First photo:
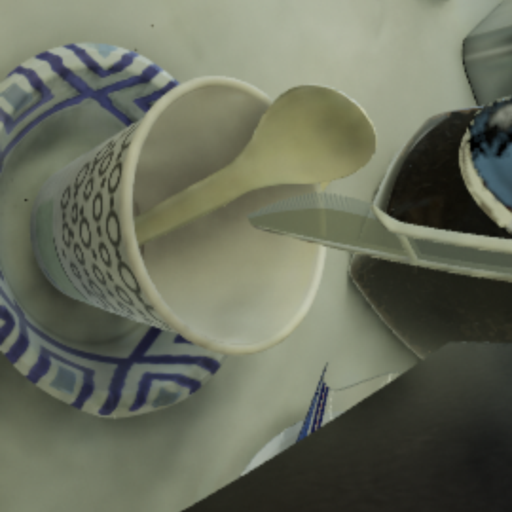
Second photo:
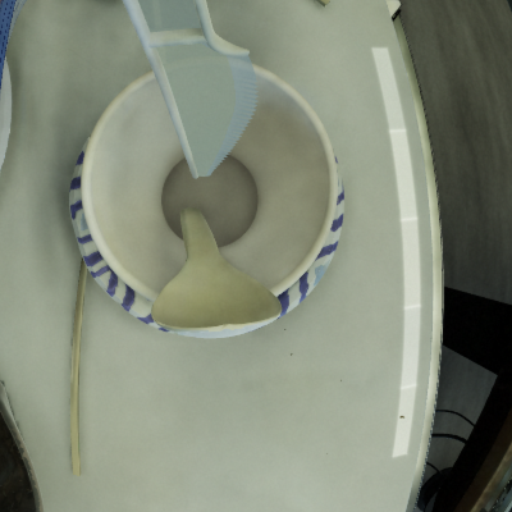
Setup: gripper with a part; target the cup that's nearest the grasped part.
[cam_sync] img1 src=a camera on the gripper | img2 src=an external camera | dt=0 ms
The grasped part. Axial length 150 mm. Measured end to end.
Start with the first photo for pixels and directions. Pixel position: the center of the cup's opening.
[240, 214]

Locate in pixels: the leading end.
[248, 219]

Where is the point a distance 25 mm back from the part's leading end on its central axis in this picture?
[297, 231]

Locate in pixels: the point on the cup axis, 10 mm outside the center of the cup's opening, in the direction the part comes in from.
[260, 211]

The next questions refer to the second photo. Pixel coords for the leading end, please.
[203, 176]

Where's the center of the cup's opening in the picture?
[208, 180]

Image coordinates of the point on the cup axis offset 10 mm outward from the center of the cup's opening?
[208, 176]

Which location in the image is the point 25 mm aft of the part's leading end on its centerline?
[193, 143]

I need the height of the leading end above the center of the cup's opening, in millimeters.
3 mm

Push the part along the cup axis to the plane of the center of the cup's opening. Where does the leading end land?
[203, 177]

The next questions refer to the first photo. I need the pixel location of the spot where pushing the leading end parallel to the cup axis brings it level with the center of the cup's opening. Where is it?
[241, 220]

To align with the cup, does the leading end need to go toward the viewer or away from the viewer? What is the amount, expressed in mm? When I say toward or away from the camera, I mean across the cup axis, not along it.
0 mm

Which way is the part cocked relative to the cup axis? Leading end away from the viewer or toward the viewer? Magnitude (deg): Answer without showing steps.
away, 8°

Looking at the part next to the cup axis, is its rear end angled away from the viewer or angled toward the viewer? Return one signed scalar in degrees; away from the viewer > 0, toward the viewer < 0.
-8

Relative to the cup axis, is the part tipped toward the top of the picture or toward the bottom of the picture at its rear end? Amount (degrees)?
down, 12°

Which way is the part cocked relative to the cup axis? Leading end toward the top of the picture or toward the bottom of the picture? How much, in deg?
up, 12°

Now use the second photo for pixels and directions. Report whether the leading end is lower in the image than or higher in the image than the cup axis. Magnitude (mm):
higher, 1 mm

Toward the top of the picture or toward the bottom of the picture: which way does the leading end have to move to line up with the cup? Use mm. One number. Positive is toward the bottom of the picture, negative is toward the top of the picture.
+1
